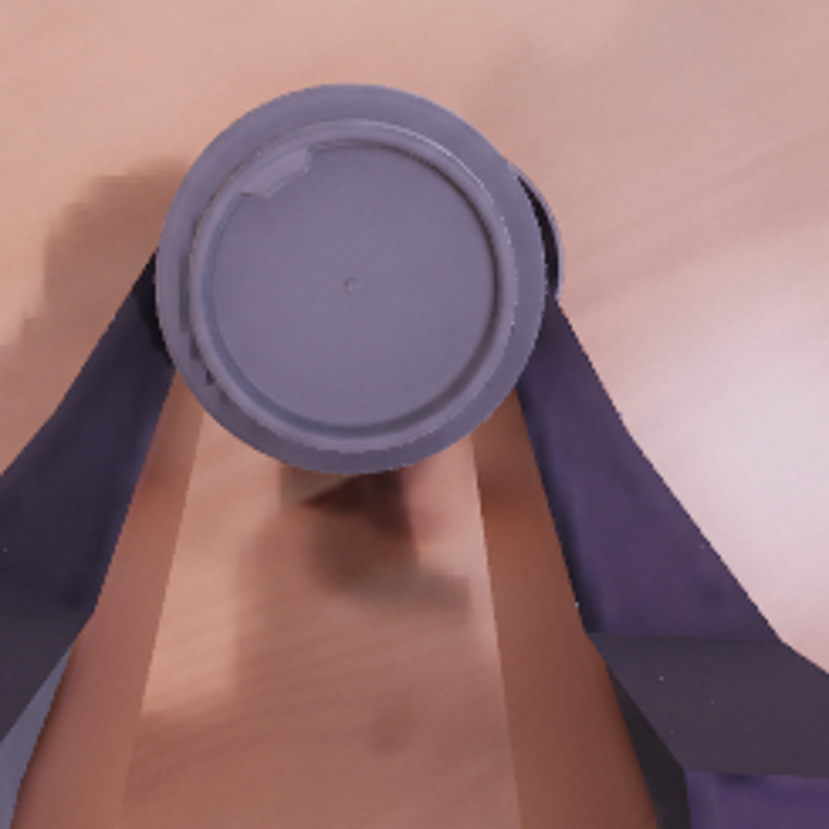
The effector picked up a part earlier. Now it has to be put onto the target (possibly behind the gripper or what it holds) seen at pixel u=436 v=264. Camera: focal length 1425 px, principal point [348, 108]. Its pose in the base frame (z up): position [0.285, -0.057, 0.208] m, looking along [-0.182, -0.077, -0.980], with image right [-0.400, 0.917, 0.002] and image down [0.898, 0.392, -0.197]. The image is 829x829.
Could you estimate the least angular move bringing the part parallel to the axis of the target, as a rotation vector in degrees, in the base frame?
[7, -11, 0]

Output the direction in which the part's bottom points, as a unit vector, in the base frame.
[-0.20, -0.11, -0.97]

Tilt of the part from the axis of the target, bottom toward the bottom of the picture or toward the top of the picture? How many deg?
13.1 degrees up

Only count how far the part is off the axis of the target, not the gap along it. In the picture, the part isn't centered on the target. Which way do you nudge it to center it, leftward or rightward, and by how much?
Rightward, 10.4 mm

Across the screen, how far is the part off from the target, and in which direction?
10.4 mm to the left

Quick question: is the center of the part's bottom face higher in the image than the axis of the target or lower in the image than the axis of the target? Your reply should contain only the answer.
lower

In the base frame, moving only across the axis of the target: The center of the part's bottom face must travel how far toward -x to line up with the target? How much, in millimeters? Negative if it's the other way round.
8.1

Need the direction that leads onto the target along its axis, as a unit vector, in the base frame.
[0.00, 0.00, -1.00]

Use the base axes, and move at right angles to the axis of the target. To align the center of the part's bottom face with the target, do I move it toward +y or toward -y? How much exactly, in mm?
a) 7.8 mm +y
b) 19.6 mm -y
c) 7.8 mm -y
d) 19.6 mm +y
a
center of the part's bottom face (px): [350, 276]
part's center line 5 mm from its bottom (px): [352, 284]
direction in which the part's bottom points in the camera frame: [-0.03, -0.03, 1.00]

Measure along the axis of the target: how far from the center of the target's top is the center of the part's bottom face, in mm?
Can't tell exactly when looking along the axis: roughly 21 to 39 mm. A side view would help.
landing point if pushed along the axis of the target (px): [349, 300]
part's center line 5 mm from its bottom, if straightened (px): [350, 271]
